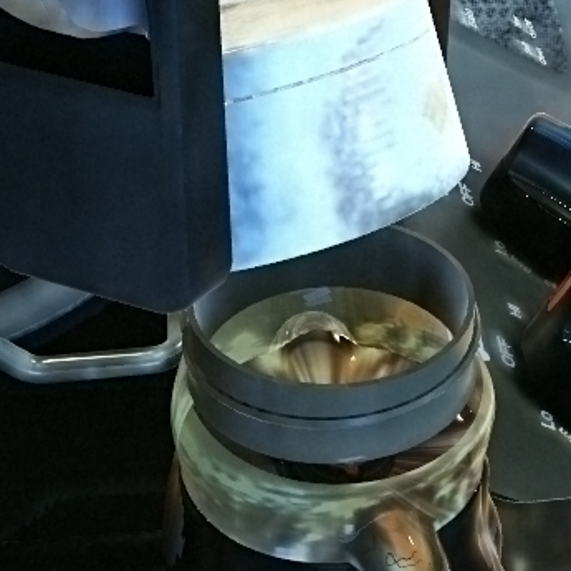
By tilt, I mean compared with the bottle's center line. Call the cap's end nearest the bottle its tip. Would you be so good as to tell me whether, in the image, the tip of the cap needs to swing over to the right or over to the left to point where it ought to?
It needs to swing 13° over to the left.
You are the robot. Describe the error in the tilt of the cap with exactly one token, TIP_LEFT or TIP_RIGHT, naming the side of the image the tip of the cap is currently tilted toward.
TIP_RIGHT
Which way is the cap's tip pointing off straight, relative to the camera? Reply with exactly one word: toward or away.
toward
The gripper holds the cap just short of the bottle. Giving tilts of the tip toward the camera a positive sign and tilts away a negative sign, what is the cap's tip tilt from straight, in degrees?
+19°
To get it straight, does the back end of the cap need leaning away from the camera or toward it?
Toward the camera
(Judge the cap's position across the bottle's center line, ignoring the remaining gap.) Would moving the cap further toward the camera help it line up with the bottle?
No
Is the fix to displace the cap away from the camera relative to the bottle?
Yes
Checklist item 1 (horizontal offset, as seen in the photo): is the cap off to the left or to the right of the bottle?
Left
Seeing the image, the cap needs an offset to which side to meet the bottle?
The right
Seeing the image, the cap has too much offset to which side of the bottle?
The left
